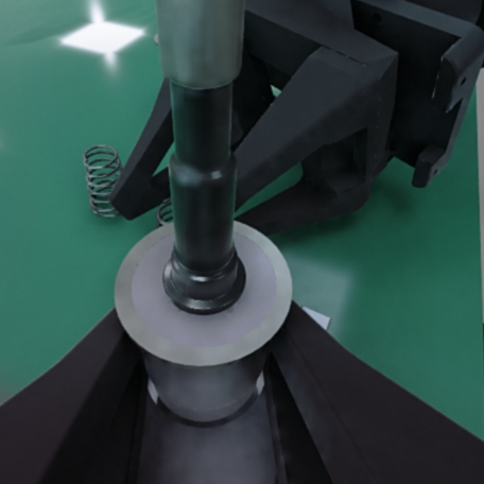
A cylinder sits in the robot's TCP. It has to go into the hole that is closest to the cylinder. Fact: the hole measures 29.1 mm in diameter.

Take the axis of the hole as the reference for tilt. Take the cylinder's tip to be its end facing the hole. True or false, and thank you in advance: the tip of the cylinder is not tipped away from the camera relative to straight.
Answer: True
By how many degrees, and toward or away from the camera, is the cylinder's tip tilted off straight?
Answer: 2 degrees, toward the camera.
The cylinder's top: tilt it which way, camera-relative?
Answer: Toward the camera.
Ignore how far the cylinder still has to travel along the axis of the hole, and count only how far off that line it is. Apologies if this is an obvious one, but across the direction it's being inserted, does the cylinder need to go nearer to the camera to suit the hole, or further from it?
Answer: further
